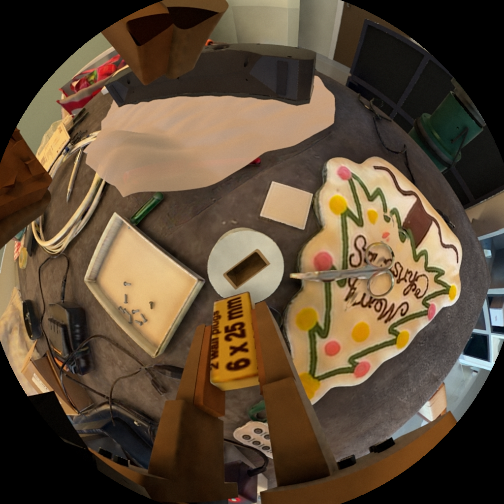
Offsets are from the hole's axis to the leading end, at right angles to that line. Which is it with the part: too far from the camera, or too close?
Too far from the camera, 11.6 mm.
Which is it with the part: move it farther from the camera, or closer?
Move it closer to the camera, 11.6 mm.
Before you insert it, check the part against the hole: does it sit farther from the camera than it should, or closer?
Farther
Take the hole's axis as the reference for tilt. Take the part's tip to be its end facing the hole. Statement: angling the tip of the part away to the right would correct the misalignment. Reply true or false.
false
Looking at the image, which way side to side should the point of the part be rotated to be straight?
Left
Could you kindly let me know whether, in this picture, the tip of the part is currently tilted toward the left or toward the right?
The tip is tilted toward the right.
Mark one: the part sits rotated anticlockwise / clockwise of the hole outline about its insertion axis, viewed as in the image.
clockwise
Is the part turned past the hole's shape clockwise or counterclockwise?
clockwise
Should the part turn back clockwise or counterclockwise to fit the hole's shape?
counterclockwise
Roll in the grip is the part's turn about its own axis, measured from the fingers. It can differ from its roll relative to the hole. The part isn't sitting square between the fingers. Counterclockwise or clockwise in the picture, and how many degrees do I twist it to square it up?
Counterclockwise, 7°
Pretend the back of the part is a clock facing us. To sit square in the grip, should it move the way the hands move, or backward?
It should move backward, 7°.
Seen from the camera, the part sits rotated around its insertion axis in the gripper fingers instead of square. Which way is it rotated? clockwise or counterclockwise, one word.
clockwise
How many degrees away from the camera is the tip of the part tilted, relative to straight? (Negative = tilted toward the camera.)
-15°
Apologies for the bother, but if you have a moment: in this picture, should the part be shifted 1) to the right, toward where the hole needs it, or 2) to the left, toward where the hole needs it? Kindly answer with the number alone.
1
